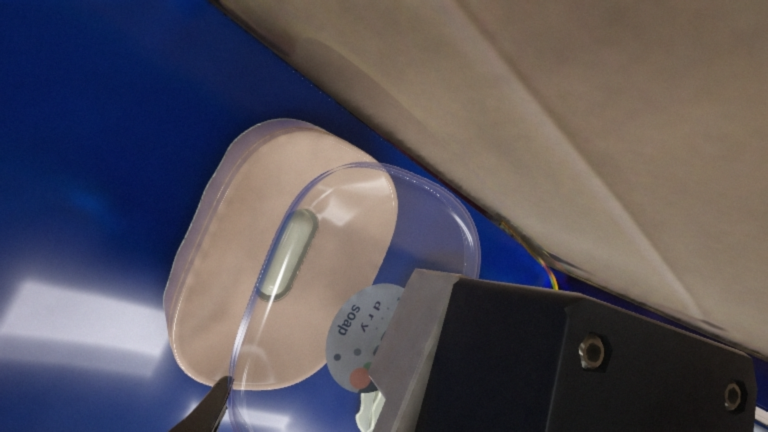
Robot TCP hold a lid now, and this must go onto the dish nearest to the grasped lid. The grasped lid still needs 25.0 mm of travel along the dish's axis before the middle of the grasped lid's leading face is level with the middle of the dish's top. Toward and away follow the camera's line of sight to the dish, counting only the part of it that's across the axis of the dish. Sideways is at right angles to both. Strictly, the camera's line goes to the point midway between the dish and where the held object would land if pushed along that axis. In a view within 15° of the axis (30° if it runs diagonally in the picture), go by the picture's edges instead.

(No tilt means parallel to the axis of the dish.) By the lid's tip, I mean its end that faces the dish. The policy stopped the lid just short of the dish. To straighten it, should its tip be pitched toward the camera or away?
Its tip should be pitched toward the camera.
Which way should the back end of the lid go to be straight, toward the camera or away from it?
Away from the camera, by 23.1°.
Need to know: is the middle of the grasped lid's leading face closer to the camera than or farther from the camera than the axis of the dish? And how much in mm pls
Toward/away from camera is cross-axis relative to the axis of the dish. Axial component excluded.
farther, 22 mm
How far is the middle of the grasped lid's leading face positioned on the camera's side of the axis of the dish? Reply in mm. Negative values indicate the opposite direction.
-22
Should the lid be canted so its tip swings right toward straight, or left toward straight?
Left
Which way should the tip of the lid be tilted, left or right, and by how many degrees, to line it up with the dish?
Left, 2.8 degrees
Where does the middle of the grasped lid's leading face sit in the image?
(358, 310)
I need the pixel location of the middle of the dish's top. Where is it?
(298, 270)
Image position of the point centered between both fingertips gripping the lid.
(327, 409)
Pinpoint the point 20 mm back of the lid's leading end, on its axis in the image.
(367, 322)
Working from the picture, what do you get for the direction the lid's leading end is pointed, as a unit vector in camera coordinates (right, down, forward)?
[-0.26, 0.01, 0.97]
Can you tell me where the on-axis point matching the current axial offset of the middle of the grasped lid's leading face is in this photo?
(317, 293)
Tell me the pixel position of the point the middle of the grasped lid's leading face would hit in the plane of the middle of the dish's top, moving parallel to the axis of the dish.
(336, 286)
